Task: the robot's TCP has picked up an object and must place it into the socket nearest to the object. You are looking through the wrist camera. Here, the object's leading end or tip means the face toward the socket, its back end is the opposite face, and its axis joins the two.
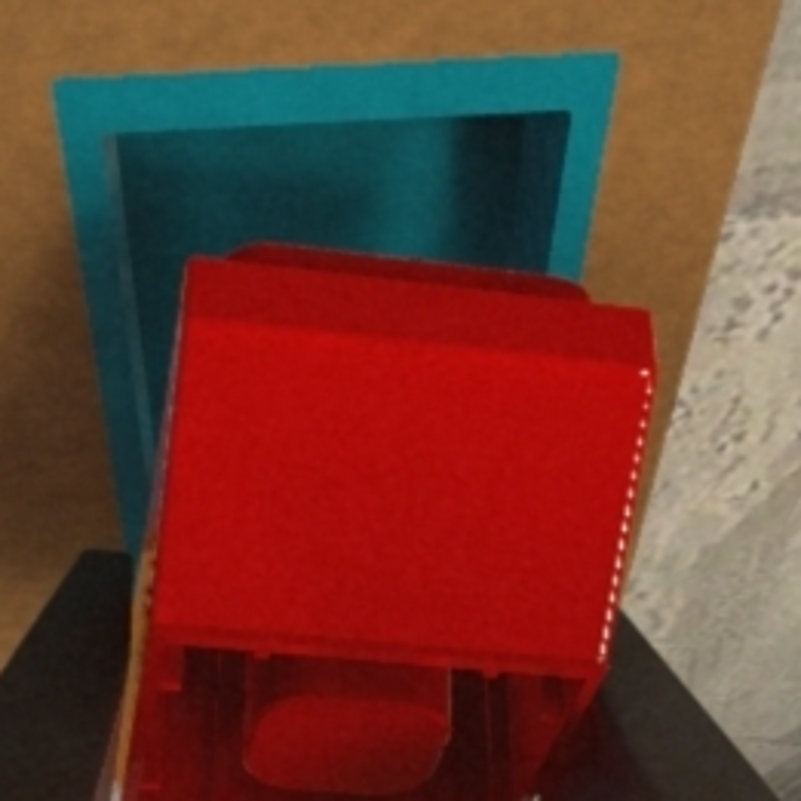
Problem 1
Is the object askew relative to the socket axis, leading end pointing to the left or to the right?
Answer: right
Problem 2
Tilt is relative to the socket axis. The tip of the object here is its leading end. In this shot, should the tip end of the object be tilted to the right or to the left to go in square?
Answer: It should be tilted to the left.
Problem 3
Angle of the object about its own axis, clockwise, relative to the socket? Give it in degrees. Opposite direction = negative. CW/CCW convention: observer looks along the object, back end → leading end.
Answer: 8.8
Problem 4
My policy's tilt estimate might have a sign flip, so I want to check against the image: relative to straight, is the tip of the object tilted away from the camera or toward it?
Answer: The tip is tilted away from the camera.
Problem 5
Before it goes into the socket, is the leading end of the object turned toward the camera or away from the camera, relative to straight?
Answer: away
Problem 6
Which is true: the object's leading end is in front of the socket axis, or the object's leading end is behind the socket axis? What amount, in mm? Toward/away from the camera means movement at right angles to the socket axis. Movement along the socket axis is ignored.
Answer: 0 mm
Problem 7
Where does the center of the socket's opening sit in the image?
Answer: (335,392)
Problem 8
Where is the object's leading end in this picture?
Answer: (346,491)
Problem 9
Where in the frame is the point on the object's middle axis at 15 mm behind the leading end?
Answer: (345,652)
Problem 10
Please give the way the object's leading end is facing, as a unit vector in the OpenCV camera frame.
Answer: [-0.01, -0.82, 0.57]
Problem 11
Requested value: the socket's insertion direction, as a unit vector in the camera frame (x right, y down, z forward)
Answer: [-0.10, -0.84, 0.54]
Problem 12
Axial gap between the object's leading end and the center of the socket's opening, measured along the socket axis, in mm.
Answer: 10 mm
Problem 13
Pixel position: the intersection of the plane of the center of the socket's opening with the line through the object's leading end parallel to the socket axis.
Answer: (336,394)
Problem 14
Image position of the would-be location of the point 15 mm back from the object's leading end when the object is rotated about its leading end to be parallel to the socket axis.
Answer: (363,655)
